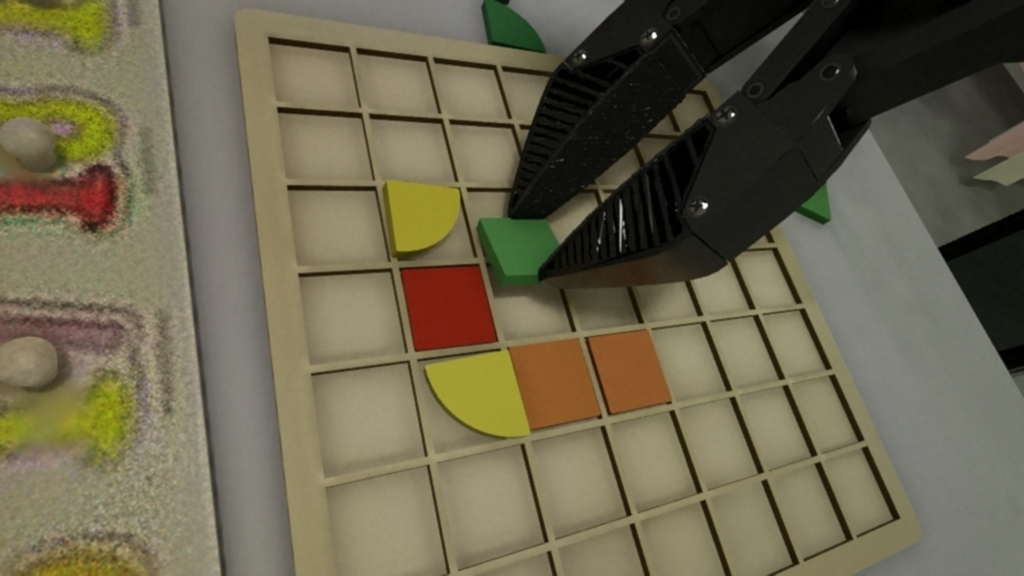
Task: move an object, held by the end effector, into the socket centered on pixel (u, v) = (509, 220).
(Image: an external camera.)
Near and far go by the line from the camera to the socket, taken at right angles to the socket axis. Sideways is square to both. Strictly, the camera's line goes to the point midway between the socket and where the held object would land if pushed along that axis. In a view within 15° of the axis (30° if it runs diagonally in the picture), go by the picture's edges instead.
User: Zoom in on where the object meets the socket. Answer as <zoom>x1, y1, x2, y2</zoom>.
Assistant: <zoom>410, 140, 690, 420</zoom>
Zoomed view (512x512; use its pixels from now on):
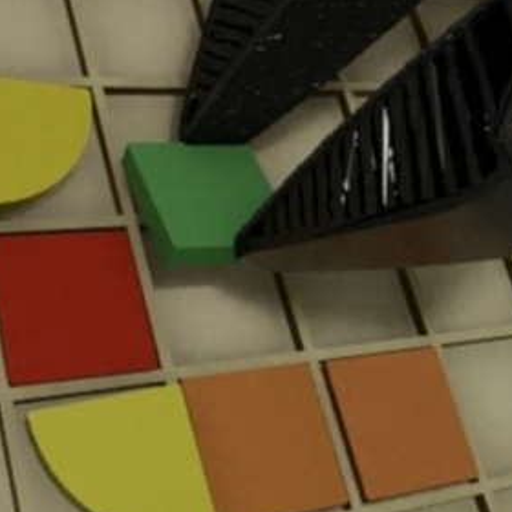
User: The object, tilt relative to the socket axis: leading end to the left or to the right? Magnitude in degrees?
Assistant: 11 deg right
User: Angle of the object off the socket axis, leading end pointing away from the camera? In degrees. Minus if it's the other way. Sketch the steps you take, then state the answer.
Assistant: Leading end at (204, 210)
10 mm back along its center line: (224, 171)
If it were straight, that would be at (227, 184)
The difference has a component of 9.5 px further from the camera
At about 4.32 px/mm, that's 9.5 / 4.32 = 2.2 mm
Its top leans asin(2.2 / 10) = 13° that way, so its leading end points nearer to the camera
Answer: -13
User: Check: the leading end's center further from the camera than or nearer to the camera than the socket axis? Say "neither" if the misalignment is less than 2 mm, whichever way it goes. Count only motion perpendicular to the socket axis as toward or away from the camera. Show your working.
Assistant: Leading end at (204, 210), socket at (182, 147)
Gap along the axis ≈ 4.6 mm
Pushed straight in, it lands at (195, 221)
Its miss has a component of 48.7 px nearer to the camera
Scale that way ≈ 4.08 px/mm
Offset = 48.7 / 4.08 = 11.9 mm
Answer: nearer
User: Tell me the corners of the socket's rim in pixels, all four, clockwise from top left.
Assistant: (101, 86), (226, 87), (262, 208), (133, 215)
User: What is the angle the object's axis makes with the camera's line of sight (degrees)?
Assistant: 51
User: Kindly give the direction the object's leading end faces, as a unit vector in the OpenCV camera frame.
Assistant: [-0.33, 0.65, 0.68]
